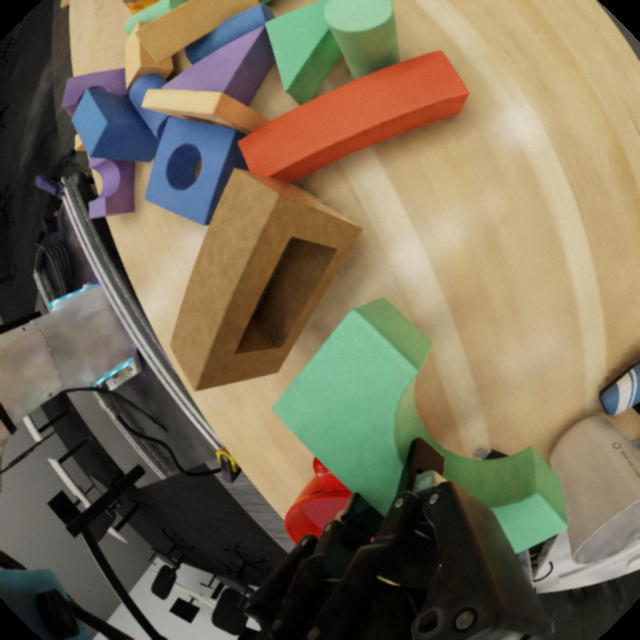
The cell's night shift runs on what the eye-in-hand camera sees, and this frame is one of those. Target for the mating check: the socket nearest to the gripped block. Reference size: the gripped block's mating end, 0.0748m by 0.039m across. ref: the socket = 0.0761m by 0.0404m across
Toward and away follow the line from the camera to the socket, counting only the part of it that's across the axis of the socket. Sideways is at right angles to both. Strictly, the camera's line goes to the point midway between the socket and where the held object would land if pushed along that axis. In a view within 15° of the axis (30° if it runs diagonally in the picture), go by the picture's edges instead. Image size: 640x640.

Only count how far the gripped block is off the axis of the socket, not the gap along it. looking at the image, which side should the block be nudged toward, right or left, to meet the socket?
right

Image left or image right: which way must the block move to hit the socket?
Image right

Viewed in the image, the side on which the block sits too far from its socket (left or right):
Left

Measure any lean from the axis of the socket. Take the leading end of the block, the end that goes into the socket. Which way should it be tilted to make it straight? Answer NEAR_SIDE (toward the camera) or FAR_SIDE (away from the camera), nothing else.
FAR_SIDE

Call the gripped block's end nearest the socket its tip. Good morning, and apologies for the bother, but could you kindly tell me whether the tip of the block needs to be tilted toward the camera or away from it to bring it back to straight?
Away
